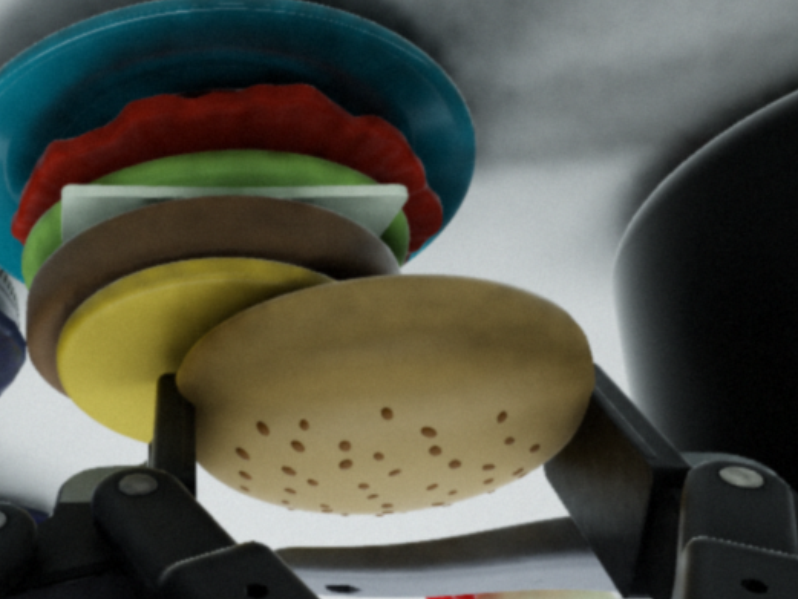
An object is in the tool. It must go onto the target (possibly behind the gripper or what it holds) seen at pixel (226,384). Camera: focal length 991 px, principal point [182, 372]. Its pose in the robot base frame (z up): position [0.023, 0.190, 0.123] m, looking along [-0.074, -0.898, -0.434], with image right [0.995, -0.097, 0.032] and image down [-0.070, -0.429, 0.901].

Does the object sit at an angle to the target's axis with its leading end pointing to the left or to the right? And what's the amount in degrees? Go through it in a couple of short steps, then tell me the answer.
Leading end at [374, 373]
20 mm back along its center line: [386, 486]
If it were straight, that would be at [388, 486]
The difference has a component of 1.8 px to the left
At about 6.36 px/mm, that's 1.8 / 6.36 = 0.3 mm
Its tail end leans asin(0.3 / 20) = 1° that way, so its leading end points to the right
Answer: 1° right

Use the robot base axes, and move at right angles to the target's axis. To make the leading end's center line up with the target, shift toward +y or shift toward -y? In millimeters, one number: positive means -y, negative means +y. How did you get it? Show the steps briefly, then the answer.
Move to the right ≈ -25.4 mm, along [1.00, 0.05, 0.00]
Move away from the viewer ≈ 5.4 mm, along [0.05, -1.00, 0.00]
y: -25.4 × 0.05 + 5.4 × -1.0 = -6.7 mm
Answer: +6.7

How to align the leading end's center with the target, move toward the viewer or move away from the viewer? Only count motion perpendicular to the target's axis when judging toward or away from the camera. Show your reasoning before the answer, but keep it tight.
Leading end at [374, 373], target at [226, 384]
Gap along the axis ≈ 3.0 mm
Pushed straight on, it lands at [371, 357]
Its miss has a component of 13.3 px toward the viewer
Scale that way ≈ 2.46 px/mm
Offset = 13.3 / 2.46 = 5.4 mm
Answer: away

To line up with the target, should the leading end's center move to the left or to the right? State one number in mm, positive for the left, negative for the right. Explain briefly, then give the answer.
Leading end at [374, 373], target at [226, 384]
Gap along the axis ≈ 3.0 mm
Pushed straight on, it lands at [371, 357]
Its miss has a component of 147.2 px to the right
Scale that way ≈ 5.79 px/mm
Offset = 147.2 / 5.79 = 25.4 mm
Answer: +25.4

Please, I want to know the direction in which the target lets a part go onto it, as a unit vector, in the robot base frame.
[0.00, 0.00, -1.00]

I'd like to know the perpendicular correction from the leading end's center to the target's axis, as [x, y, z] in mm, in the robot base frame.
[-25.1, -6.6, 0.0]

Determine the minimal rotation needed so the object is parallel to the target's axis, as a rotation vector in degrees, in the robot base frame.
[0, 1, 0]

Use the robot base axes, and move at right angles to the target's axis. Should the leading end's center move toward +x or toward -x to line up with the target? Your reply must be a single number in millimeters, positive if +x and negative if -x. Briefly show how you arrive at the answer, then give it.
Move to the right ≈ -25.4 mm, along [1.00, 0.05, 0.00]
Move away from the viewer ≈ 5.4 mm, along [0.05, -1.00, 0.00]
x: -25.4 × 1.0 + 5.4 × 0.05 = -25.1 mm
Answer: -25.1

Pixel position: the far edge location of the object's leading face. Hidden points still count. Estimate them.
[369, 446]
